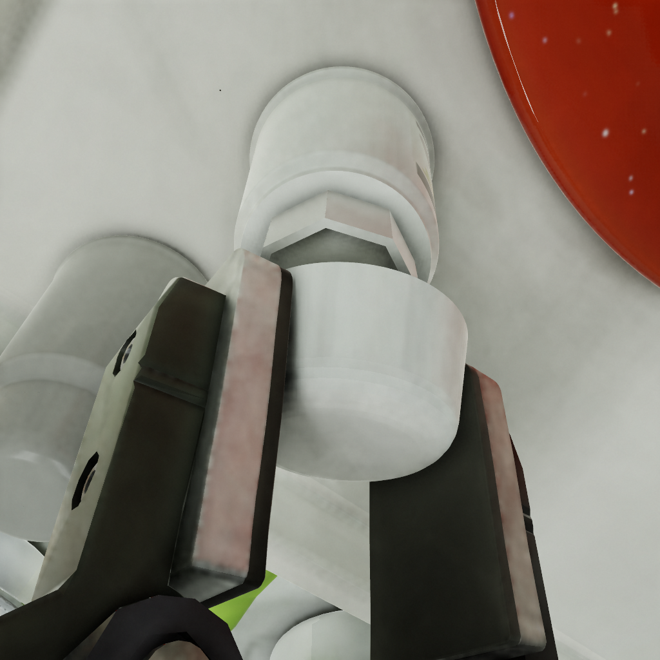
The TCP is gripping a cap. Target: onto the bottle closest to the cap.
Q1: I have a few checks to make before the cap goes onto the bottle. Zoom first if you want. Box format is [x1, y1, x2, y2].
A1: [140, 180, 510, 550]
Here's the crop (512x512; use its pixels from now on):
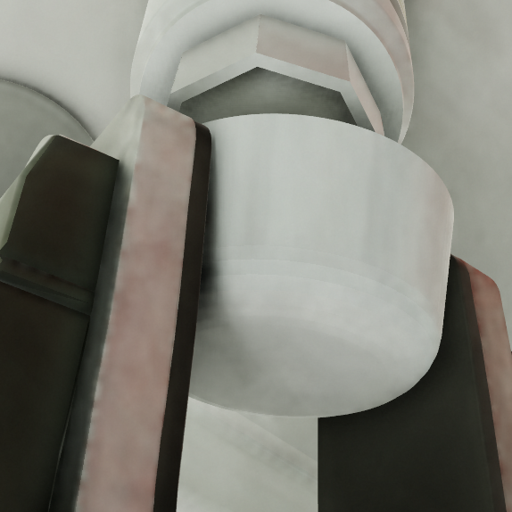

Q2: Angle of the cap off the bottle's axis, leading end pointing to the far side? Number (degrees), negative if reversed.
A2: -23

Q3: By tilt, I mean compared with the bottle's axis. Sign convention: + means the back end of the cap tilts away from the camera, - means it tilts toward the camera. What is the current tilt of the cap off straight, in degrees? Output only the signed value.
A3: +23

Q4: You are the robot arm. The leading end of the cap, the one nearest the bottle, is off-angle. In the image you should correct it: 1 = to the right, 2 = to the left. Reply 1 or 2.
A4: 2

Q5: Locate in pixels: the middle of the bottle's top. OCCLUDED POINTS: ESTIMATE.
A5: (267, 165)

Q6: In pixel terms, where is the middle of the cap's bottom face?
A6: (288, 220)

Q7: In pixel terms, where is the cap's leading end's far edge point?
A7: (285, 297)

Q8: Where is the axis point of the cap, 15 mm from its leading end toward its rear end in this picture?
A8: (276, 360)

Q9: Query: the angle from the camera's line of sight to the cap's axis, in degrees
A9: 57 degrees

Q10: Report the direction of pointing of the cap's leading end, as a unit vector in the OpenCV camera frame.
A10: [0.09, -0.82, 0.56]

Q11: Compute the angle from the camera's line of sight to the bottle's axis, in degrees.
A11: 30 degrees

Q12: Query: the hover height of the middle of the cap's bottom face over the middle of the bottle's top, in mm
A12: 10.5 mm

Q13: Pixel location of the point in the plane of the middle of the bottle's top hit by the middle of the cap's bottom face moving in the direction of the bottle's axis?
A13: (289, 167)

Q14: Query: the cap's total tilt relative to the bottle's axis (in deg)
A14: 23 degrees
